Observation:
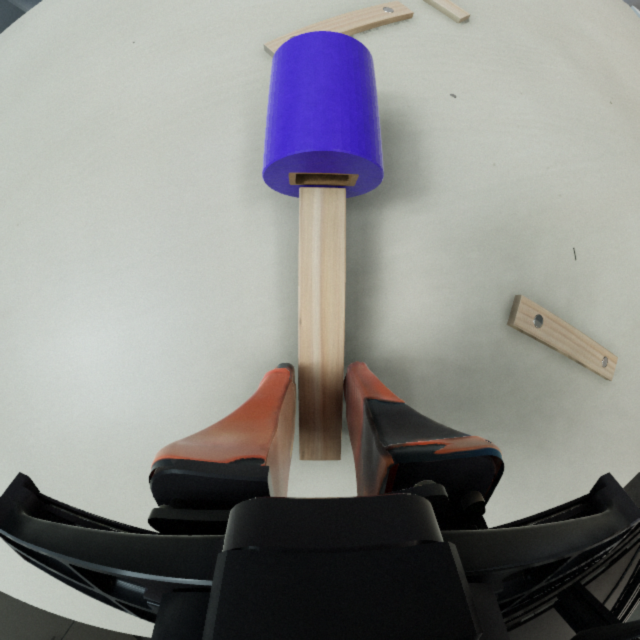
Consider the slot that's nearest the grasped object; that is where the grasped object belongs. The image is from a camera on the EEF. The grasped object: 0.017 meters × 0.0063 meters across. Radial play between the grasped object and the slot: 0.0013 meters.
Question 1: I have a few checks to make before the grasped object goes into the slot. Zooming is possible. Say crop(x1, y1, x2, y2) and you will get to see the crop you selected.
crop(190, 160, 410, 380)
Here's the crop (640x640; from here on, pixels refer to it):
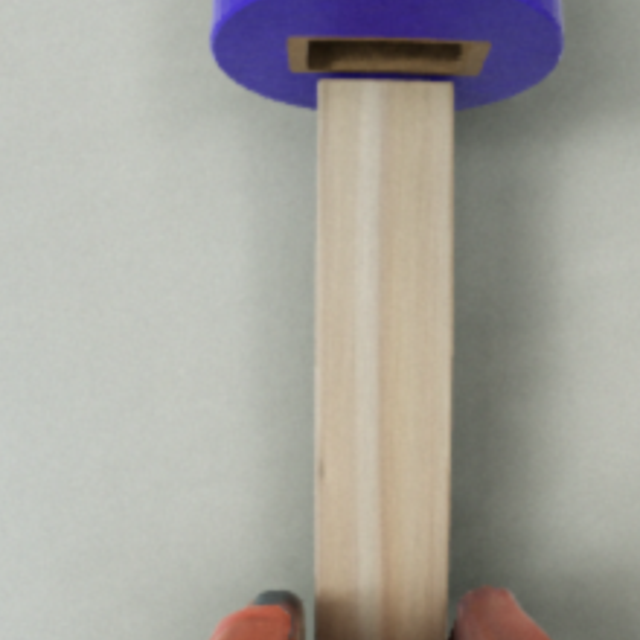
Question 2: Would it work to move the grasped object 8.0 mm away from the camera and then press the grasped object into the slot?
No. That move goes the wrong way. Swing the grasped object's back end 6° towards the camera, pivoting on its leading end. Turn it 3° clockwise, as seen from its back end. Shift the grasped object 8.0 mm towards the camera. Then guide it straight in.
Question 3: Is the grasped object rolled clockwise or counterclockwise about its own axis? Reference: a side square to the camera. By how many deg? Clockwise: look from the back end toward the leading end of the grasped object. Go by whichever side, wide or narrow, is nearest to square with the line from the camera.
0°
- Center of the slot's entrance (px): (387, 56)
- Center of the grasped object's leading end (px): (385, 85)
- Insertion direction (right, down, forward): [0.00, -1.00, -0.02]
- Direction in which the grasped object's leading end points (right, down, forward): [0.01, -0.99, -0.12]
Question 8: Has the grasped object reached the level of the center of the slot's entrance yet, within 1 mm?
Yes
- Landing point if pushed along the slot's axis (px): (385, 81)
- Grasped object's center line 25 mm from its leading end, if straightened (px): (385, 272)
